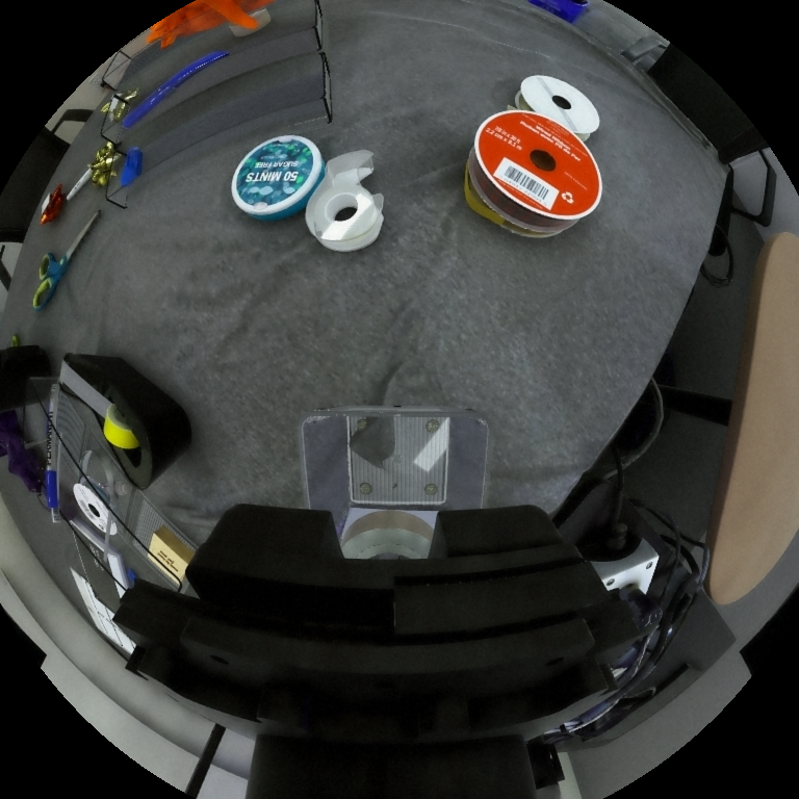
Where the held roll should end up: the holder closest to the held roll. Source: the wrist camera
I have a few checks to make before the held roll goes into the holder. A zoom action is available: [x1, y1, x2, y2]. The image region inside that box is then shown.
[190, 340, 590, 740]
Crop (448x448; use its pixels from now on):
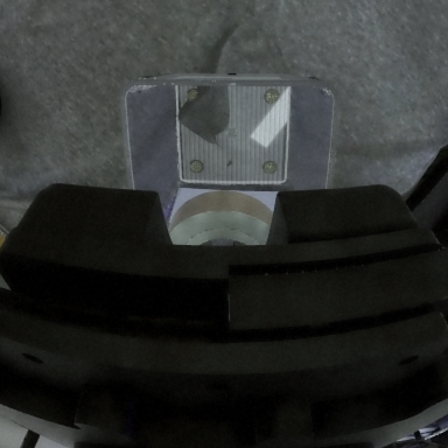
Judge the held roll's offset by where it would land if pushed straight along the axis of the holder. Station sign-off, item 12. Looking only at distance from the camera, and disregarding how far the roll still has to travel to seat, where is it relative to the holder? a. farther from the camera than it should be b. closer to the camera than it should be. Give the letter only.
a
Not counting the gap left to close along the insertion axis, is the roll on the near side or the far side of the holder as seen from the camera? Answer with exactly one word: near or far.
far
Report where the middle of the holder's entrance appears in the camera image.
(228, 183)
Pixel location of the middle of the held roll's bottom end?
(224, 237)
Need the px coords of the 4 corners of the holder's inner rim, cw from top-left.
(123, 84), (335, 85), (317, 257), (142, 253)
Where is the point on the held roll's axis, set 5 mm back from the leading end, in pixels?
(224, 243)
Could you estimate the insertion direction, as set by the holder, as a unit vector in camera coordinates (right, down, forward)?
[0.02, -0.15, 0.99]
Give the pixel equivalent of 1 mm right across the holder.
2.1
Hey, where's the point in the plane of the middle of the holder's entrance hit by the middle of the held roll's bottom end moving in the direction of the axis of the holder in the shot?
(225, 226)
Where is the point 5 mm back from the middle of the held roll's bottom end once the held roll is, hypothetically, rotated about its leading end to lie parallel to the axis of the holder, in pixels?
(224, 243)
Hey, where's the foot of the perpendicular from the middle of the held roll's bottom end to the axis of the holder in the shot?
(227, 193)
